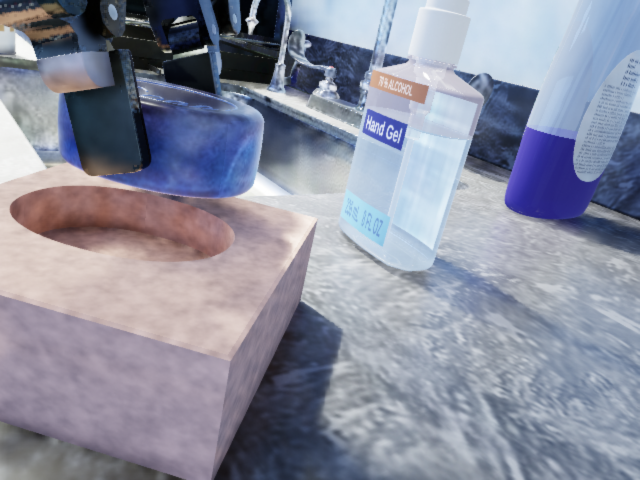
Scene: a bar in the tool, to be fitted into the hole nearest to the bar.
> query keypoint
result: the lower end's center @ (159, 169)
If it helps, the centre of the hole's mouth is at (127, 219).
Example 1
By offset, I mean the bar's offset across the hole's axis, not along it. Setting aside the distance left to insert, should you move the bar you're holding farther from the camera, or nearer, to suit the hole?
Nearer

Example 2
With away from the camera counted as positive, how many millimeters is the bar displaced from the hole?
20 mm
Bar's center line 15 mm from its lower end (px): (162, 131)
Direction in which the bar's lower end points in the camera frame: [-0.20, 0.91, 0.37]
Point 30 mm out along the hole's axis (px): (132, 135)
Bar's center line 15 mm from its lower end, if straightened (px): (162, 131)
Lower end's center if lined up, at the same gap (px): (129, 183)
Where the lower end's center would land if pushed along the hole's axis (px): (156, 202)
